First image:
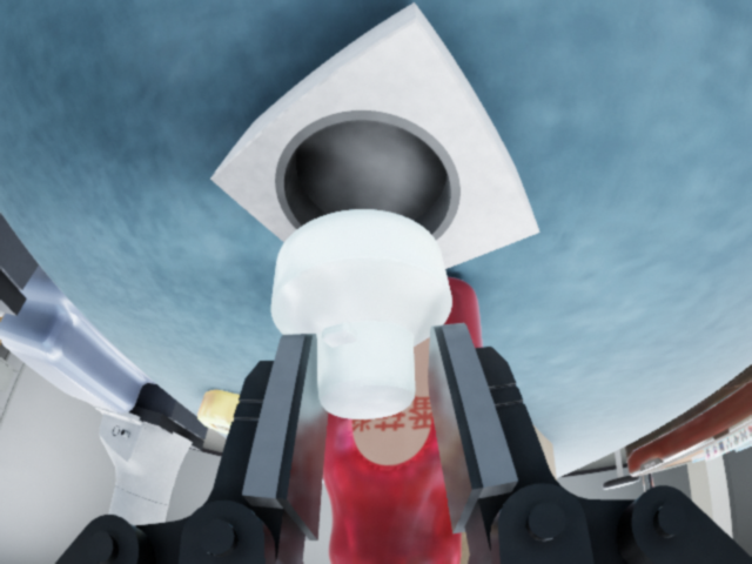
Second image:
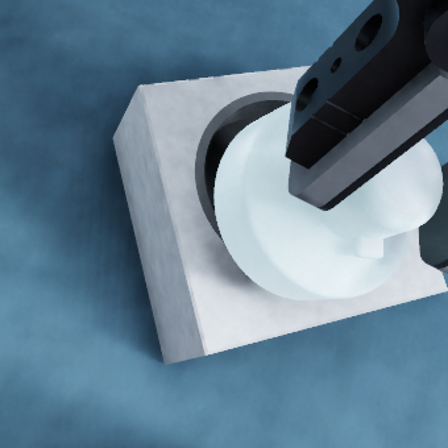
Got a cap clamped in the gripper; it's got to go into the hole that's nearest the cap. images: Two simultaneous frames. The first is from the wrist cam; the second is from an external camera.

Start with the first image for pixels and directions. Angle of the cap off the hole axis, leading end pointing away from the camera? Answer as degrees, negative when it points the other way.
-1

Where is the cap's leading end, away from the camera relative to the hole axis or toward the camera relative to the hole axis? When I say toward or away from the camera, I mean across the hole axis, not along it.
Away
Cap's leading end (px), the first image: [359, 270]
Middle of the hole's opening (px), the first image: [365, 196]
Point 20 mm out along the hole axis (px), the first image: [356, 251]
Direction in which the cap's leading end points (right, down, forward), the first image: [-0.07, -0.80, 0.59]
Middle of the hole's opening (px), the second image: [287, 179]
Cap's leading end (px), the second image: [297, 204]
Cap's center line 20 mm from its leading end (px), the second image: [352, 188]
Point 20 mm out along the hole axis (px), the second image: [323, 152]
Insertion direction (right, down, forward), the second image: [-0.28, 0.35, 0.90]
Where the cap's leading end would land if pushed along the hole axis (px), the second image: [271, 220]
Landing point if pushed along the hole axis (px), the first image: [365, 230]
